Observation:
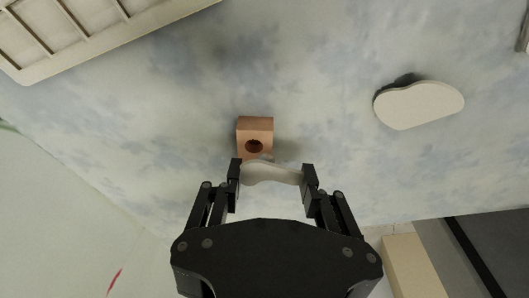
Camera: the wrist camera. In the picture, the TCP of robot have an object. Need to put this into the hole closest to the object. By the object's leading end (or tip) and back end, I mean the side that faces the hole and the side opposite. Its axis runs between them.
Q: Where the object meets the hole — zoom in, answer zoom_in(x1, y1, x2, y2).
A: zoom_in(210, 100, 310, 200)
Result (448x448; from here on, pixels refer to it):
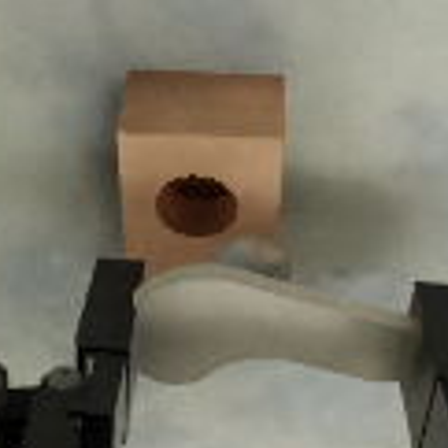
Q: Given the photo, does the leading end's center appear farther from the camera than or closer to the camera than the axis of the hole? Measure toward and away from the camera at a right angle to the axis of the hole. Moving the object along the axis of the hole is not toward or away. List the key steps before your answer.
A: Leading end at [253, 253], hole at [196, 207]
Gap along the axis ≈ 12.3 mm
Pushed straight in, it lands at [254, 201]
Its miss has a component of 9.6 px closer to the camera
Scale that way ≈ 4.43 px/mm
Offset = 9.6 / 4.43 = 2.2 mm
Answer: closer
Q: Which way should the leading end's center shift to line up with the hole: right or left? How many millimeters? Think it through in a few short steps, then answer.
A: Leading end at [253, 253], hole at [196, 207]
Gap along the axis ≈ 12.3 mm
Pushed straight in, it lands at [254, 201]
Its miss has a component of 57.5 px right
Scale that way ≈ 5.98 px/mm
Offset = 57.5 / 5.98 = 9.6 mm
Answer: 9.6 mm left
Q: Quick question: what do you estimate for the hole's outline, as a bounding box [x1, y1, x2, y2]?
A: [155, 175, 238, 237]
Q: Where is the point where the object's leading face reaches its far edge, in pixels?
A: [251, 276]
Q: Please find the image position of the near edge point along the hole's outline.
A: [197, 175]
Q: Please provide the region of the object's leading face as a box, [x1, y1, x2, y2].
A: [219, 229, 287, 276]
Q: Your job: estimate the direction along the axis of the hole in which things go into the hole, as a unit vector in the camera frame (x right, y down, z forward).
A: [0.03, -0.68, 0.73]
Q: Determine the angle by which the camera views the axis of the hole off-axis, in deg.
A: 43
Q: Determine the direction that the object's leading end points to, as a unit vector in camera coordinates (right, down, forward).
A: [0.01, -0.69, 0.72]
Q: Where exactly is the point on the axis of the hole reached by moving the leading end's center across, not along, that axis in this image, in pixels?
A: [192, 259]
